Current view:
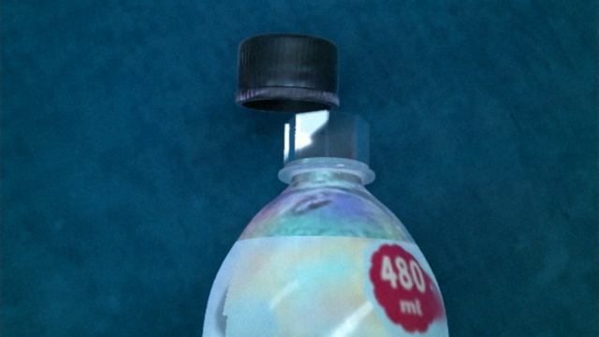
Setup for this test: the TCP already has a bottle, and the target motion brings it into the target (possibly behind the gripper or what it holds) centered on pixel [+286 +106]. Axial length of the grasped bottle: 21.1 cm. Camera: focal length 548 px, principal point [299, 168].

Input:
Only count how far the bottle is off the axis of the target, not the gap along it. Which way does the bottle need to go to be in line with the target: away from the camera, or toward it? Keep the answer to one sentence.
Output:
It needs to go toward the camera.
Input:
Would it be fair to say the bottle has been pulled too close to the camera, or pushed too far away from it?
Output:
pushed
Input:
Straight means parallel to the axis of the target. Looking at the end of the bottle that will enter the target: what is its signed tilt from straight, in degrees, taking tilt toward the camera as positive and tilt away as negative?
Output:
-12°
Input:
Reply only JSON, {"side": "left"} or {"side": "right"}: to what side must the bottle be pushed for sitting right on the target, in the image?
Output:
{"side": "left"}
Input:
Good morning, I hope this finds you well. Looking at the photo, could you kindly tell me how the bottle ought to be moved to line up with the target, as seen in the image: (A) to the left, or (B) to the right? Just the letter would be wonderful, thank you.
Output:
A
